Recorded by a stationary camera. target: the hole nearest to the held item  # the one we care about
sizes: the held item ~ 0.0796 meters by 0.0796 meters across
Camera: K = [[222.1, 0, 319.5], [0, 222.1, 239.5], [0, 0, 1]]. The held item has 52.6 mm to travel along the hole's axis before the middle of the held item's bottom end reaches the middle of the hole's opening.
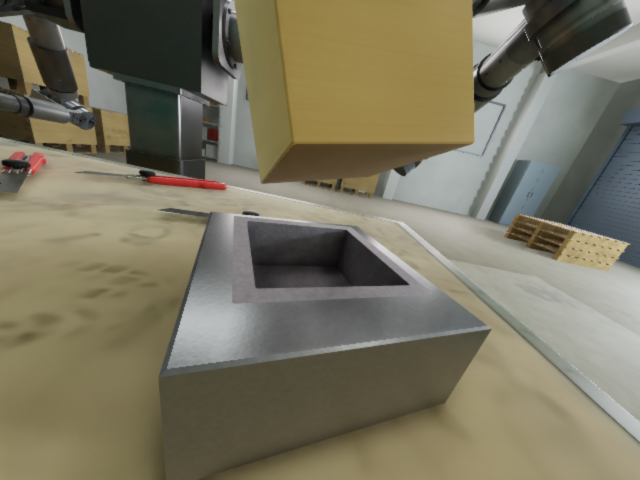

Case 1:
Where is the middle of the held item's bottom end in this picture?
x=346, y=167

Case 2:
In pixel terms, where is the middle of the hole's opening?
x=317, y=248

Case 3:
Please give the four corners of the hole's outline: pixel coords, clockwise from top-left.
x=246, y=220, x=346, y=229, x=410, y=285, x=255, y=288

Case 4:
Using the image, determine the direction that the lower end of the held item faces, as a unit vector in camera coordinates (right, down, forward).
[0.11, 0.98, 0.13]

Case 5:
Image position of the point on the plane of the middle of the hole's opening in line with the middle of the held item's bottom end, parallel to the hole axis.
x=325, y=256

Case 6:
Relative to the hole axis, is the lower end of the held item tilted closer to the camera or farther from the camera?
Closer

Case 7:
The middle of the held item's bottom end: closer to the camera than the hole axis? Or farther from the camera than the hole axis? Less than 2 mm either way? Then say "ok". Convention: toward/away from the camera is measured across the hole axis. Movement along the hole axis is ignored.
Closer

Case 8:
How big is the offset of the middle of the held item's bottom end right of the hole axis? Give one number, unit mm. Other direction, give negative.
+5.9

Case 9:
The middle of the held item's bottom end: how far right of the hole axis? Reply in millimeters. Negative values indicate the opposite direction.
+5.9

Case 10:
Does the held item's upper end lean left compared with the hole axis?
Yes

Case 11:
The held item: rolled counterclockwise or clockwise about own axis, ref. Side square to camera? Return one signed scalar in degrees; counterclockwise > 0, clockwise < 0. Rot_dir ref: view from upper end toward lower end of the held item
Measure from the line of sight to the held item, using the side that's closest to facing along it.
+29

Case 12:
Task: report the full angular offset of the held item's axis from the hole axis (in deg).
23°
